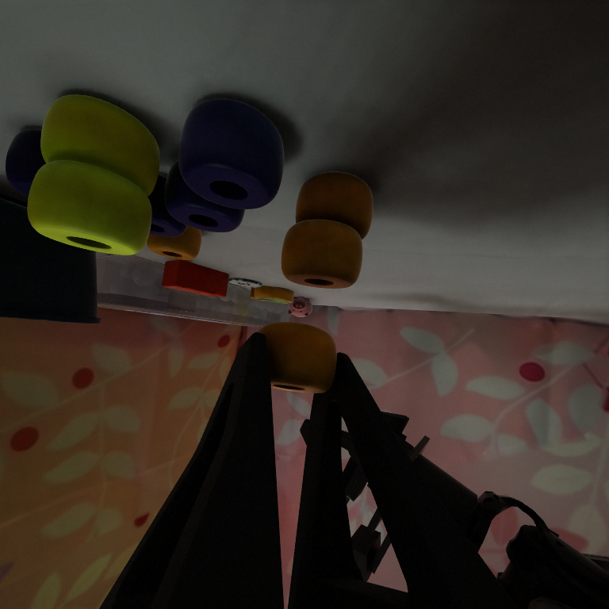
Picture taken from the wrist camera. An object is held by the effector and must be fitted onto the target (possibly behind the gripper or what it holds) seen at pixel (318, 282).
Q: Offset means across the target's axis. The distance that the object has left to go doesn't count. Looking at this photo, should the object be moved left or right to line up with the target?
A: It should be moved right.
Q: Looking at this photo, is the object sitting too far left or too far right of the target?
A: It's sitting too far left.
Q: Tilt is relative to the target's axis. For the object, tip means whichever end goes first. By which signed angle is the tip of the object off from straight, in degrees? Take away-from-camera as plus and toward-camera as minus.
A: +15.6°
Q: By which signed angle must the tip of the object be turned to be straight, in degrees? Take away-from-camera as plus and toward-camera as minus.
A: -15.6°
